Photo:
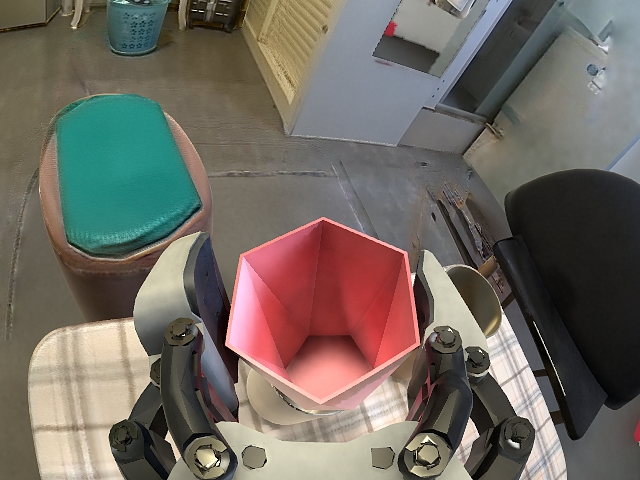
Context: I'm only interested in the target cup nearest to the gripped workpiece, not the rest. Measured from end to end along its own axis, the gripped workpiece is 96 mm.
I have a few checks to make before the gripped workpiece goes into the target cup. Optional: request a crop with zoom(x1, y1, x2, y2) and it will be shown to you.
zoom(160, 110, 530, 480)
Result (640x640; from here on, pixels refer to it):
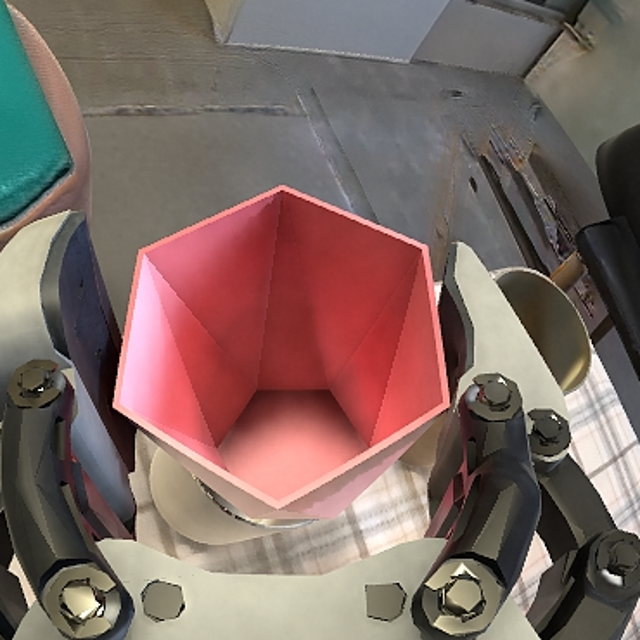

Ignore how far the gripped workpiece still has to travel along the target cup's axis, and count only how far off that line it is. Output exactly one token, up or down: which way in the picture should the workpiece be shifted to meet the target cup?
up

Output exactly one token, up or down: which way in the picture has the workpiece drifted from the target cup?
down

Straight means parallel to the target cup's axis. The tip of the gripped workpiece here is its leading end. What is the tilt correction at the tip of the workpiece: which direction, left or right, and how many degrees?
Left, 24°

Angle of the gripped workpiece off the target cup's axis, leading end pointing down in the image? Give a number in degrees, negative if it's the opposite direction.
1

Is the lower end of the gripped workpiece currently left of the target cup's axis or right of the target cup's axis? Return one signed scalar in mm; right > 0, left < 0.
-1

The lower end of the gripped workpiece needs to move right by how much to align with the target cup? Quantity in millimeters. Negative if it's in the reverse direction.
1
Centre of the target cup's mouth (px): [275, 435]
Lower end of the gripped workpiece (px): [292, 452]
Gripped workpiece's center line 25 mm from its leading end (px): [290, 431]
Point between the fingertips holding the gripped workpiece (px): [277, 248]
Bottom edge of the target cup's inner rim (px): [275, 526]
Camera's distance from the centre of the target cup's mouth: 22.4 cm
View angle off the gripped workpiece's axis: 15°
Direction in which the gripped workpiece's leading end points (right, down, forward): [0.05, 0.61, 0.79]
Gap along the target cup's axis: 19 mm
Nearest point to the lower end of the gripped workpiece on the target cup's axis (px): [293, 422]
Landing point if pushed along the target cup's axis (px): [273, 463]
